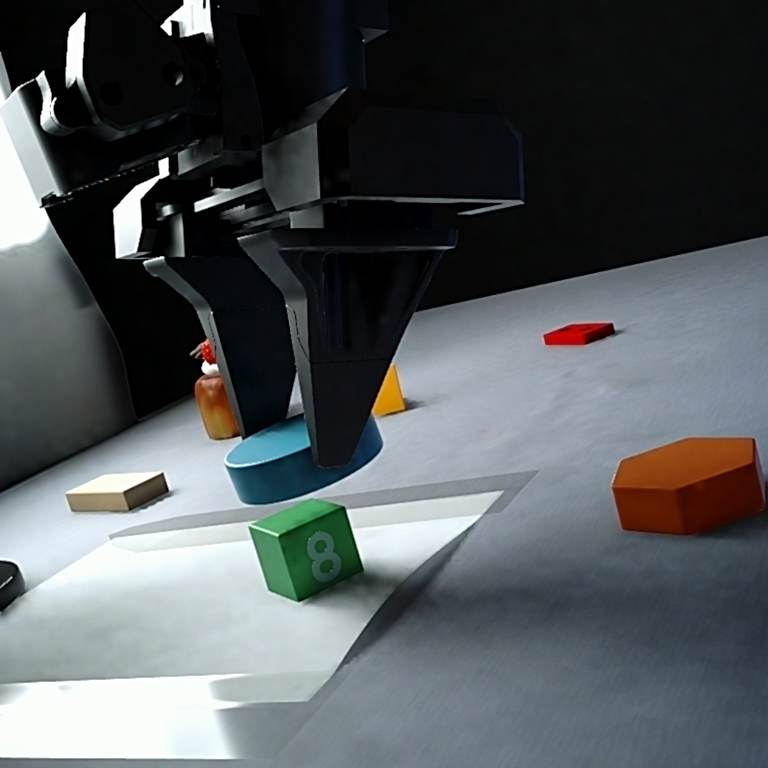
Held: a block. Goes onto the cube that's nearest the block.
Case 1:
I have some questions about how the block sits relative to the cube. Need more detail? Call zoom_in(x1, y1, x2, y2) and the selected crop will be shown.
zoom_in(170, 320, 430, 580)
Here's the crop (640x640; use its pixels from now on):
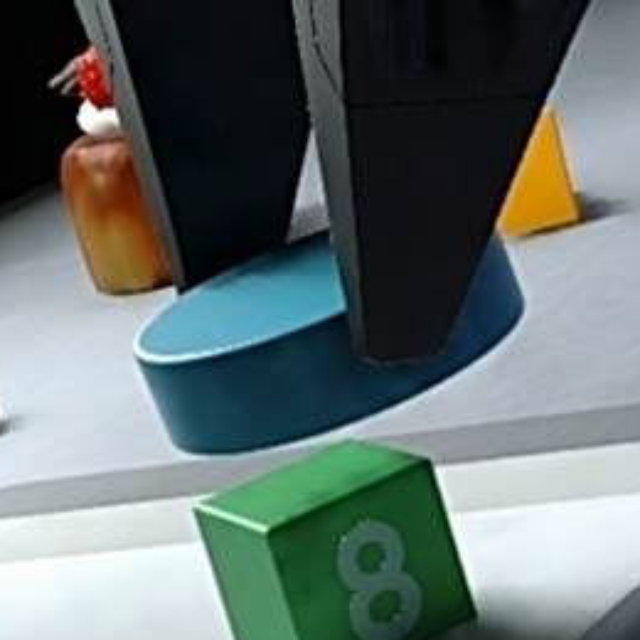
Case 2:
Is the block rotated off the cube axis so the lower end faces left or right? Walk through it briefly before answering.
Lower end at [349, 370]
10 mm back along its center line: [322, 304]
If it were straight, that would be at [328, 301]
The difference has a component of 5.8 px left
At about 7.44 px/mm, that's 5.8 / 7.44 = 0.8 mm
Its upper end leans asin(0.8 / 10) = 5° that way, so its lower end points right
So: right
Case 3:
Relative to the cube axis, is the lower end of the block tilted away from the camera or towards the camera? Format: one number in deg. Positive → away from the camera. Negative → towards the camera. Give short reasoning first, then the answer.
If it were straight, the block would be seen about 77° from end-on
It's seen about 75° from end-on
Its upper end leans 77 - 75 = 2° towards the camera, so its lower end points away from the camera
So: 2
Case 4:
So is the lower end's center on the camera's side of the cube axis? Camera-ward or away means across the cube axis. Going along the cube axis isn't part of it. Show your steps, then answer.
Lower end at [349, 370], cube at [309, 480]
Gap along the axis ≈ 16.6 mm
Pushed straight on, it lands at [383, 484]
Its miss has a component of 26.3 px towards the camera
Scale that way ≈ 1.96 px/mm
Offset = 26.3 / 1.96 = 13.4 mm
So: yes
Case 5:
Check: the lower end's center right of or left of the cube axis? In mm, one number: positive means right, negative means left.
9.7
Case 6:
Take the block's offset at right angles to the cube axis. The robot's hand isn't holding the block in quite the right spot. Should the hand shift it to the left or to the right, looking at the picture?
It should shift it to the left.
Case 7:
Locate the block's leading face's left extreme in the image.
[170, 442]
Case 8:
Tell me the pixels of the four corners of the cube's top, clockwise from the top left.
[186, 504], [349, 434], [435, 455], [264, 531]
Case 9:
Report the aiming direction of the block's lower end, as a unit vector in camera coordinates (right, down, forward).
[0.34, 0.92, 0.21]
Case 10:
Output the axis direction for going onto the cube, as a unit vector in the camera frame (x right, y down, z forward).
[0.27, 0.95, 0.18]
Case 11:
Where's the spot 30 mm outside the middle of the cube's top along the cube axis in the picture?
[247, 281]
